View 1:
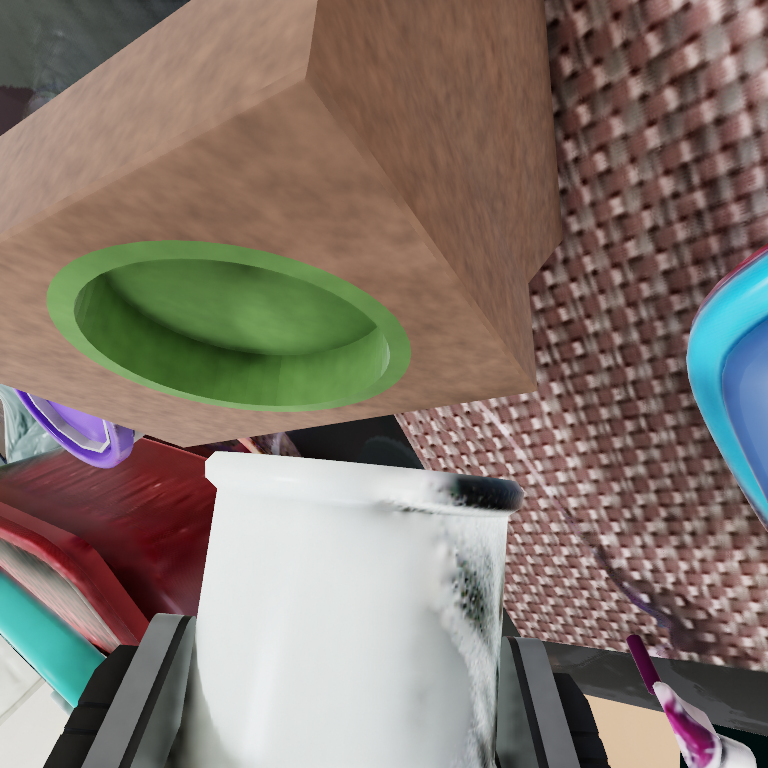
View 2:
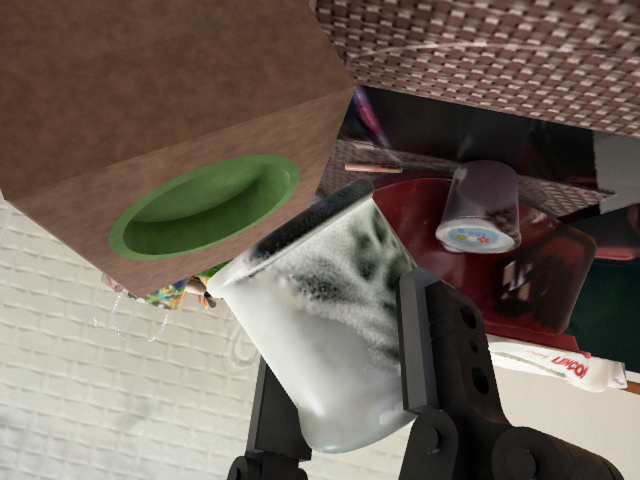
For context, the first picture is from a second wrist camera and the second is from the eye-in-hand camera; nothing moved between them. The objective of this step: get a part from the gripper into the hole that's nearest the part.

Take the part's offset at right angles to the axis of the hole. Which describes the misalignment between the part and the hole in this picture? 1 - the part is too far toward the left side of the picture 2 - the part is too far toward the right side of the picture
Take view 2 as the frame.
2
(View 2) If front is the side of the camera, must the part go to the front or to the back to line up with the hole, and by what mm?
To the back, 20.7 mm.
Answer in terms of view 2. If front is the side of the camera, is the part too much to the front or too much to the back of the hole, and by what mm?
Too much to the front, 20.7 mm.
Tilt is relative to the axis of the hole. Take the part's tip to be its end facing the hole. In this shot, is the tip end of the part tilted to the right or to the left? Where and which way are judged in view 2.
It's tilted to the left.
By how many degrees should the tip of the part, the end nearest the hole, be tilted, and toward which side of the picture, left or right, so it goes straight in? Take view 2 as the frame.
9° to the right
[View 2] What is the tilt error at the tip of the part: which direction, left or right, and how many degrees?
Left, 9°
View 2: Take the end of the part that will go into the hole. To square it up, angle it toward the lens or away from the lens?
Away from the lens
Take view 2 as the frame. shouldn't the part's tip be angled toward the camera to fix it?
no
